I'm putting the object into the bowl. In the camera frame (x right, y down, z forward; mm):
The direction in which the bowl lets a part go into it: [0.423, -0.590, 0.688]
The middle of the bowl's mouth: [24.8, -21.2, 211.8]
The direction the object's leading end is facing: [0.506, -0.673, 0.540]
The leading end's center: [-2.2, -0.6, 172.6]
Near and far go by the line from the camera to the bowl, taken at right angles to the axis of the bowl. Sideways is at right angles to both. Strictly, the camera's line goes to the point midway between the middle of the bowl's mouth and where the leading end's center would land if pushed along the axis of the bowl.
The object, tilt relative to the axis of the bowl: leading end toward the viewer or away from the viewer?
toward

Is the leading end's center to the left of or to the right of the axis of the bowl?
left

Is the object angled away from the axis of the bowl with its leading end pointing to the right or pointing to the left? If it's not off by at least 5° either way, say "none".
none

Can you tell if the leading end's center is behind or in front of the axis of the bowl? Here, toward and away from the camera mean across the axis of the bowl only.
in front
